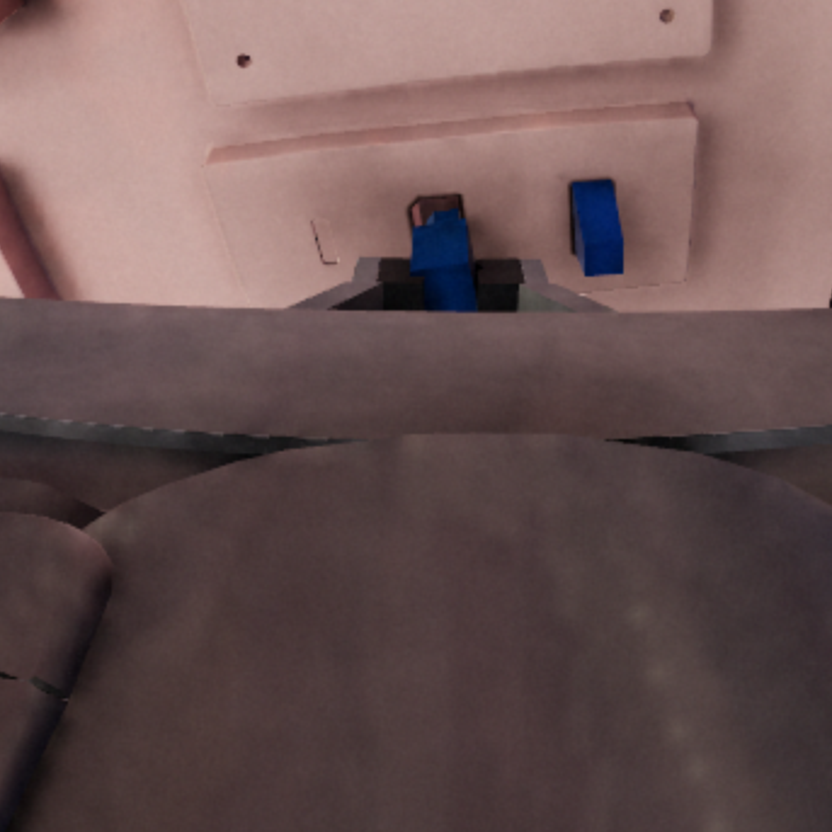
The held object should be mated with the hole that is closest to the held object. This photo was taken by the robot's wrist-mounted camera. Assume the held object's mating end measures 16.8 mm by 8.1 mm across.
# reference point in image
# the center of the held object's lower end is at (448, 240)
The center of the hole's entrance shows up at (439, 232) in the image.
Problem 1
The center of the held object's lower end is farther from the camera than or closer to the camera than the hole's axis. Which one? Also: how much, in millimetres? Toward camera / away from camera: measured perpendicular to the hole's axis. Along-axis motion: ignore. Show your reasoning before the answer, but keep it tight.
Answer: Leading end at (448, 240), hole at (439, 232)
Gap along the axis ≈ 3.6 mm
Pushed straight in, it lands at (448, 231)
Its miss has a component of 1.5 px closer to the camera
Scale that way ≈ 3.3 px/mm
Offset = 1.5 / 3.3 = 0.5 mm
=> 0.5 mm closer
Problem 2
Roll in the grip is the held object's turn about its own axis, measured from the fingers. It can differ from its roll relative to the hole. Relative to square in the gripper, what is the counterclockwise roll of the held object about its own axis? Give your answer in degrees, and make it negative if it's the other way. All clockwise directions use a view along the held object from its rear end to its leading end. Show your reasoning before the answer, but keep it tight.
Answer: Across its leading end, its midline runs from (431, 243) to (464, 237)
Square in the fingers, that would run from (431, 240) to (464, 240)
So it's rolled about 11° counterclockwise
=> 11
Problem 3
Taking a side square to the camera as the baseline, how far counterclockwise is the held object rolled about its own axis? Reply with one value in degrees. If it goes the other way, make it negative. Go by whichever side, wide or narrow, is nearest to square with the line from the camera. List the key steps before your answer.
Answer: Across its leading end, its midline runs from (431, 243) to (464, 237)
Square to the camera, that would run from (431, 240) to (464, 240)
So it's rolled about 10° counterclockwise
=> 10
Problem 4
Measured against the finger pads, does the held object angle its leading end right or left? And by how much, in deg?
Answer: 0 degrees
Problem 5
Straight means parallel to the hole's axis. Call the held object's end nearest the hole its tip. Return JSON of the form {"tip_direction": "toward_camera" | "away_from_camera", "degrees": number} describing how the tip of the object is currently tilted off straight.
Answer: {"tip_direction": "away_from_camera", "degrees": 6}
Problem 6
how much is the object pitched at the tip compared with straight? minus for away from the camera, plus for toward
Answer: -6°
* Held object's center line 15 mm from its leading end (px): (448, 276)
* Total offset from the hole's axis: 2.2 mm
